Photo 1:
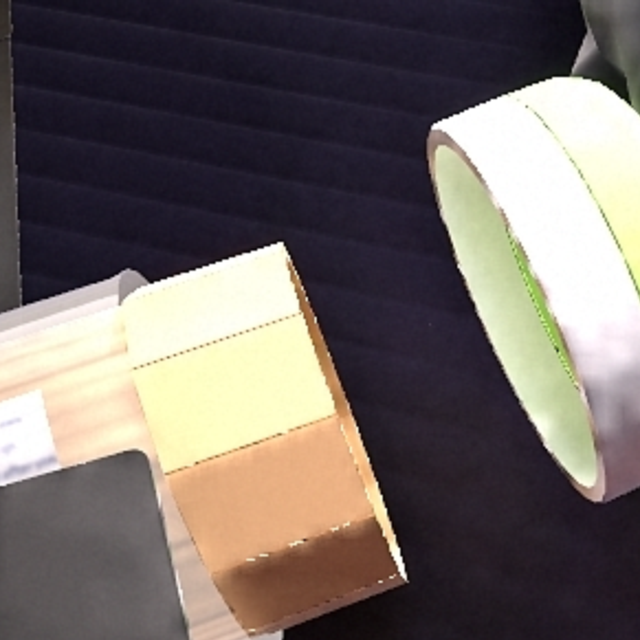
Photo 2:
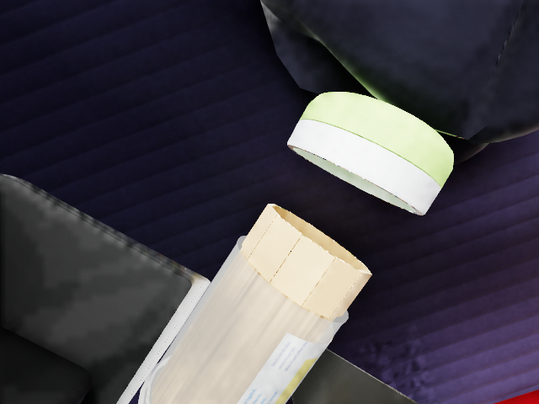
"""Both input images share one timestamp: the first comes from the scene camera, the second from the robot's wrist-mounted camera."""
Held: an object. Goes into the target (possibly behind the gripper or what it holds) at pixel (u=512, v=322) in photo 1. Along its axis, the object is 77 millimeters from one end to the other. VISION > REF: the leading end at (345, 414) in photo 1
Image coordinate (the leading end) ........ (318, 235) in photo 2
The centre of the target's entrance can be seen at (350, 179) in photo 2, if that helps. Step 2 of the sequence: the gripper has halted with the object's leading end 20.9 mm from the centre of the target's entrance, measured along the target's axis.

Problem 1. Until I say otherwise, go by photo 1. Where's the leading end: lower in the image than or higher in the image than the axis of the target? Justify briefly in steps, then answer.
Leading end at (345, 414), target at (512, 322)
Gap along the axis ≈ 20.9 mm
Pushed straight in, it lands at (517, 337)
Its miss has a component of 15.8 px toward the bottom of the picture
Scale that way ≈ 8.97 px/mm
Offset = 15.8 / 8.97 = 1.8 mm
Answer: Lower
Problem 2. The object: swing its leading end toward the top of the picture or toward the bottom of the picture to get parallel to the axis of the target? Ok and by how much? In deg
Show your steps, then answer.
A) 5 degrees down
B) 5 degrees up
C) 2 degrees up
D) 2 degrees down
Leading end at (345, 414)
10 mm back along its center line: (257, 445)
If it were straight, that would be at (260, 453)
The difference has a component of 8.0 px toward the top of the picture
At about 9.32 px/mm, that's 8.0 / 9.32 = 0.9 mm
Its rear end leans asin(0.9 / 10) = 5° that way, so its leading end points toward the bottom of the picture
Answer: B
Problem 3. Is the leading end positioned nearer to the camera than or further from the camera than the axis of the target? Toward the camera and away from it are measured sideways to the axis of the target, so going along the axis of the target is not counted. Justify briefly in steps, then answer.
Photo 1: leading end at (345, 414), target at (512, 322)
Photo 2: leading end at (318, 235), target at (350, 179)
Let g be the gap along the axis, d the offset away from photo 1's camera, and s the offset downward in photo 1
s ≈ 1.8 mm
In photo 1 it looks 20.8 mm out along the axis: 0.99 g + 0.17 d = 20.8
In photo 2 it looks 0.2 mm across the axis (right is positive): -0.77 d + 0.64 s = 0.2
Solving: g = 20.8 mm, d = 1.2 mm
Answer: Further
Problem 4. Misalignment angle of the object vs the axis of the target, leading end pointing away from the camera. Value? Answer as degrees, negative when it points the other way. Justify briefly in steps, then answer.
Leading end at (345, 414)
10 mm back along its center line: (257, 445)
If it were straight, that would be at (260, 453)
The difference has a component of 0.2 px further from the camera
At about 1.02 px/mm, that's 0.2 / 1.02 = 0.2 mm
Its rear end leans asin(0.2 / 10) = 1° that way, so its leading end points nearer to the camera
Answer: -1
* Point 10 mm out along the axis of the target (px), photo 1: (430, 359)
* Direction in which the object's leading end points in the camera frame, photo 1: [0.93, -0.34, 0.14]
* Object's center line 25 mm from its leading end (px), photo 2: (276, 296)
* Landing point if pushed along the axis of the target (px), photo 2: (350, 179)
